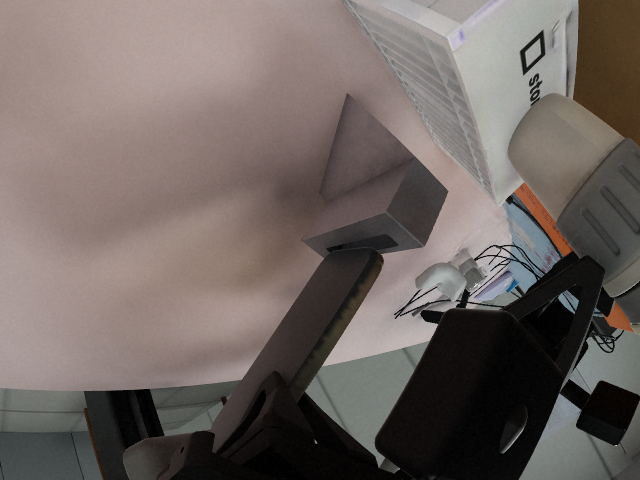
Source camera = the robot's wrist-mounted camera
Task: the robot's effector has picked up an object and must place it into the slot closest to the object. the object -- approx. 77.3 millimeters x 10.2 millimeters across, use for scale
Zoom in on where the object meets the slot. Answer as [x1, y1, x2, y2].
[230, 200, 470, 440]
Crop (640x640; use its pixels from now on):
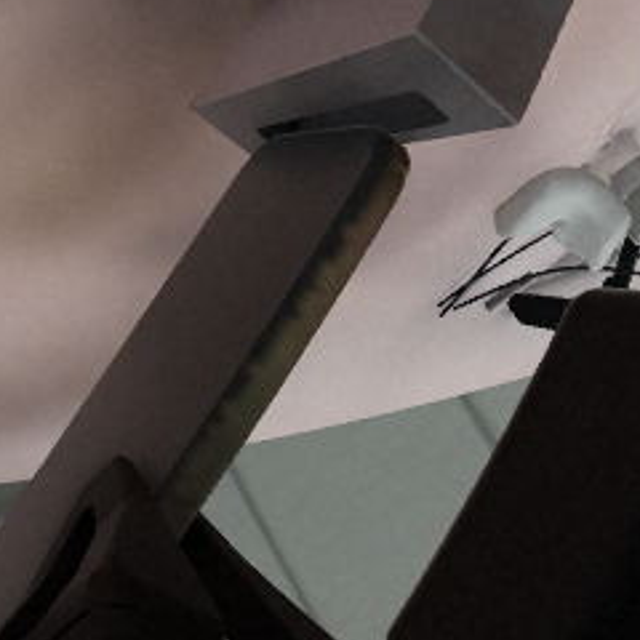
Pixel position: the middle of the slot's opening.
[339, 126]
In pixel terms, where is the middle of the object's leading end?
[335, 138]
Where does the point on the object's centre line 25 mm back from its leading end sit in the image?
[282, 221]
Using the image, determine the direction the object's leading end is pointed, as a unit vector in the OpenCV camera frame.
[0.54, -0.80, 0.27]
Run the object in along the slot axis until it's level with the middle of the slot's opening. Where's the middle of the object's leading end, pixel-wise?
[341, 128]
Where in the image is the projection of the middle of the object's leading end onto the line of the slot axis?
[334, 136]
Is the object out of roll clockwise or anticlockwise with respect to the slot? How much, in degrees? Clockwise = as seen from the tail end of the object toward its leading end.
Anticlockwise, 2 deg
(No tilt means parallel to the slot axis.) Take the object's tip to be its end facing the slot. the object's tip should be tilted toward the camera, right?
no
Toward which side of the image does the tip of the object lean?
Right
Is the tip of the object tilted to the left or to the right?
The tip is tilted to the right.
